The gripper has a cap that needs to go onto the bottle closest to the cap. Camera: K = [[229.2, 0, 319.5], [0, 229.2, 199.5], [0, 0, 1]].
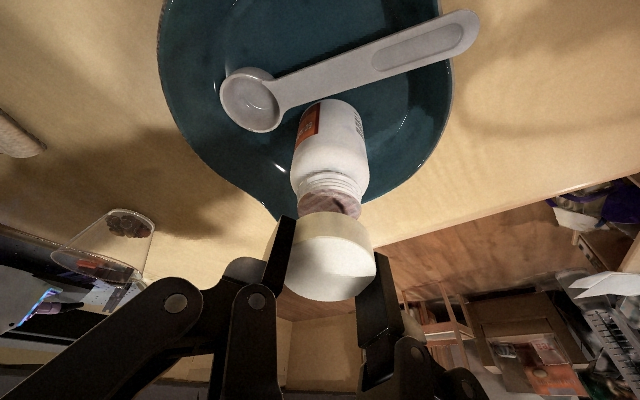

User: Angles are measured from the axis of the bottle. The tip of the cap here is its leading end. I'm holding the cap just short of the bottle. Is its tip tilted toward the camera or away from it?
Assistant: Away from the camera.
